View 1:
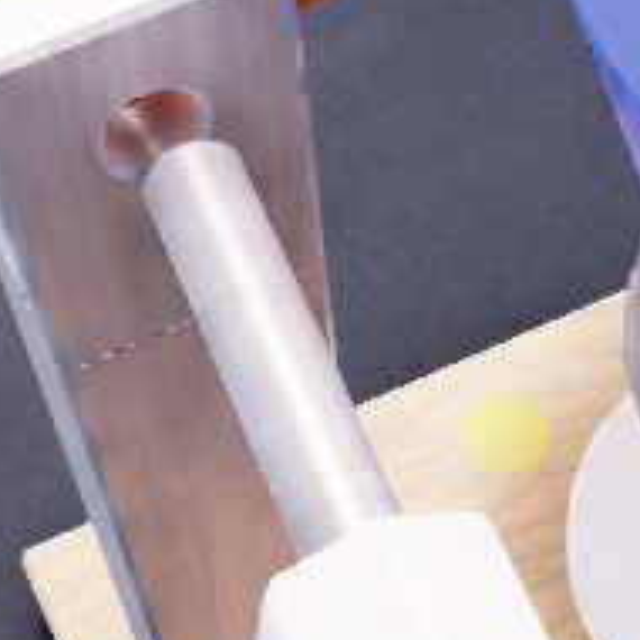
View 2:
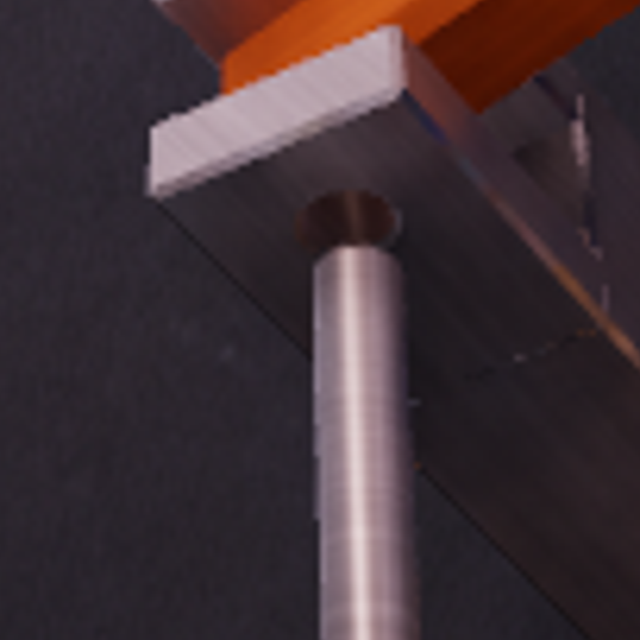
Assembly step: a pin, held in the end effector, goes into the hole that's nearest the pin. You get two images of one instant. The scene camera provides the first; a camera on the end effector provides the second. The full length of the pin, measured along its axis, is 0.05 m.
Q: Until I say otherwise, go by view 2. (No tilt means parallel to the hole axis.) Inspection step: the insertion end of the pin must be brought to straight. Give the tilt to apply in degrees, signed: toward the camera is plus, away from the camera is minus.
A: -5°
